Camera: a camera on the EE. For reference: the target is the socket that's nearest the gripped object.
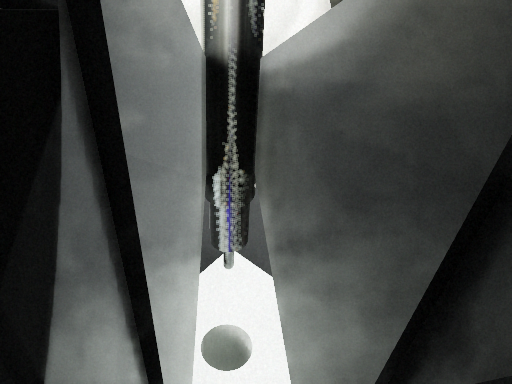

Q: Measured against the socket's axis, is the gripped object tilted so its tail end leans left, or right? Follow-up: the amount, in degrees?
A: 0°
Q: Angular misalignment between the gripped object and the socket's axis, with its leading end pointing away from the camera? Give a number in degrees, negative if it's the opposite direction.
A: -4
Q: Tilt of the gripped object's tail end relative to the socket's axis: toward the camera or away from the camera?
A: away
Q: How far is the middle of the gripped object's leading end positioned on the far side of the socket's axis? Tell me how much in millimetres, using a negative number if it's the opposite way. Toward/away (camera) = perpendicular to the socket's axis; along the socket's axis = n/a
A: 5.3
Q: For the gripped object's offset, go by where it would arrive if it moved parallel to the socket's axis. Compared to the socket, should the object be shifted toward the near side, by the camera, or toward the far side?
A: Toward the near side, 5.3 mm.
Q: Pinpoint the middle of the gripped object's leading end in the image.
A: (228, 267)
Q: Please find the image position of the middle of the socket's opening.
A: (226, 346)
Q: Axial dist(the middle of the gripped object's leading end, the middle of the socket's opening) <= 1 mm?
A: no
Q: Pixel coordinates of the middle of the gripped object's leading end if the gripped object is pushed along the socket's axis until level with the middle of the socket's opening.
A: (226, 327)
